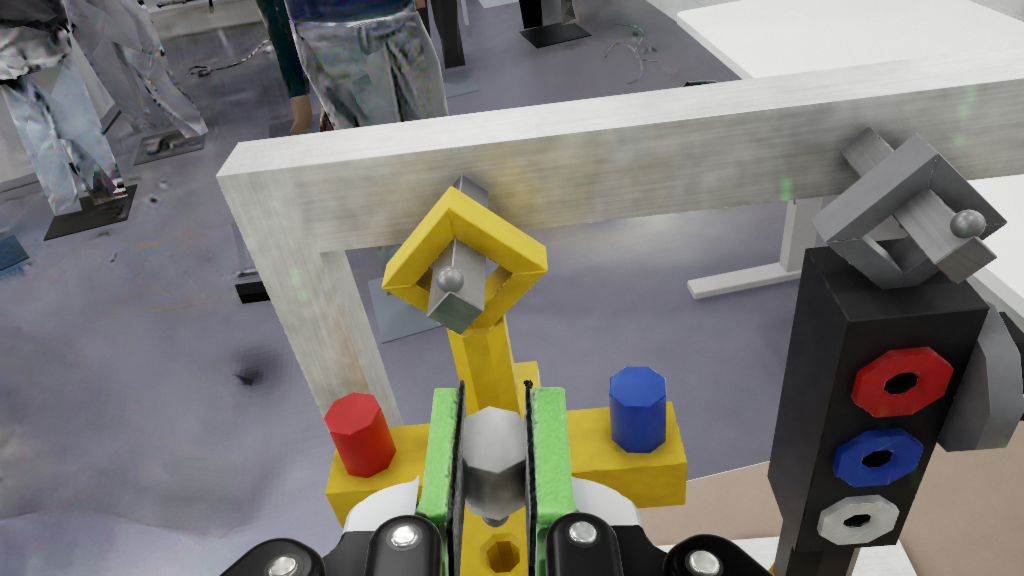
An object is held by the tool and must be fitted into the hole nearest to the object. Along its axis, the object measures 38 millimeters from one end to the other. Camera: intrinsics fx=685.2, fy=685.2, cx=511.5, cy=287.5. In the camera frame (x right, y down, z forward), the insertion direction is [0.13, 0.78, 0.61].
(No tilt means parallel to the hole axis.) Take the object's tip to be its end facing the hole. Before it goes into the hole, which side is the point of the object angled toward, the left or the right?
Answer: It's angled toward the left.

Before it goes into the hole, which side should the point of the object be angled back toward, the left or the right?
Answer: It should be angled back toward the right.

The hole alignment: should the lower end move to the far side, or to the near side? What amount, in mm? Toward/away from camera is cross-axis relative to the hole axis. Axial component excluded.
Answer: Far side, 0.4 mm

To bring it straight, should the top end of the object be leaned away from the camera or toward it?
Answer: Lean it 8 degrees away from the camera.

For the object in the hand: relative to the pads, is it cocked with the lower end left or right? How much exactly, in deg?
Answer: Right, 1°

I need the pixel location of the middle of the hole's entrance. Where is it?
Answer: (502, 553)

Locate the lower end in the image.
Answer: (495, 521)

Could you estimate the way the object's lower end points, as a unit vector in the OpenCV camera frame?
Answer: [0.00, 0.71, 0.70]

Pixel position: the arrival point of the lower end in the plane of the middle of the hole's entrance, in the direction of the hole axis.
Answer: (503, 554)

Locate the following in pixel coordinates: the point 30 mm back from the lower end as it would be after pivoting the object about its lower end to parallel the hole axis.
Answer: (476, 445)

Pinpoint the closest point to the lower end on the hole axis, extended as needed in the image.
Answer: (493, 520)
